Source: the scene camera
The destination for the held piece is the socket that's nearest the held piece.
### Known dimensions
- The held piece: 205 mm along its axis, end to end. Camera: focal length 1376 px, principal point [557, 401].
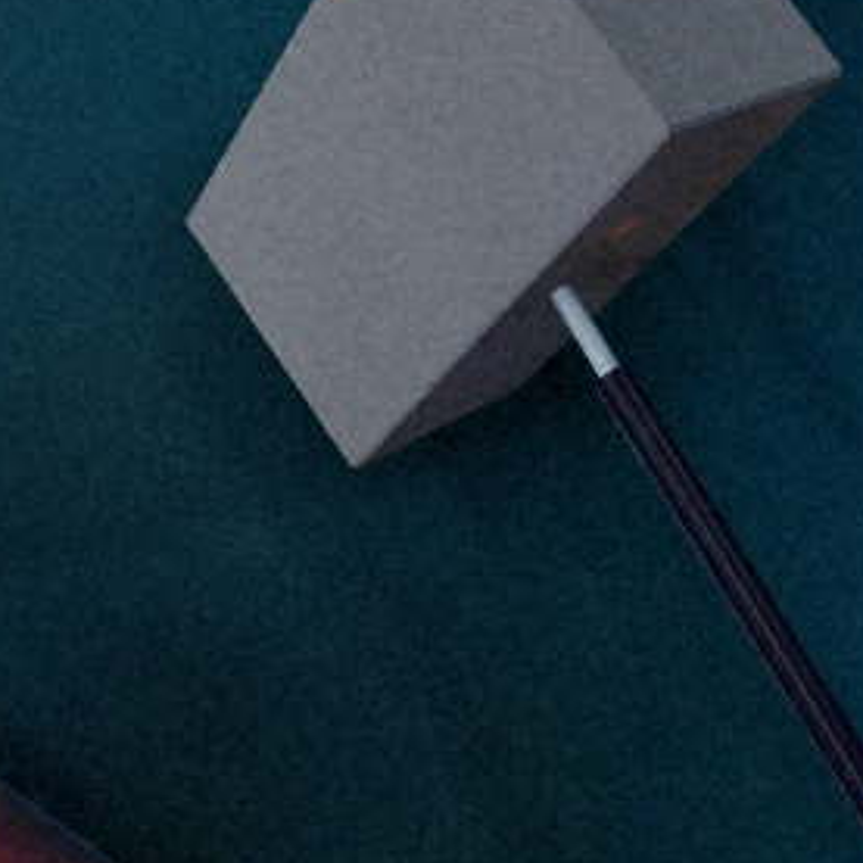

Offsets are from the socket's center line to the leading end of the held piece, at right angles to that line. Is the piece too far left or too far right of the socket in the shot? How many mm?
Left, 8.3 mm
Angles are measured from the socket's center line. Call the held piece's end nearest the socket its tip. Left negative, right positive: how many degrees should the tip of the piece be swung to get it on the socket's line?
-4°
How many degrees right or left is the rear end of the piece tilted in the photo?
4° left.
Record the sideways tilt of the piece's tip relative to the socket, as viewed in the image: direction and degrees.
Right, 4°
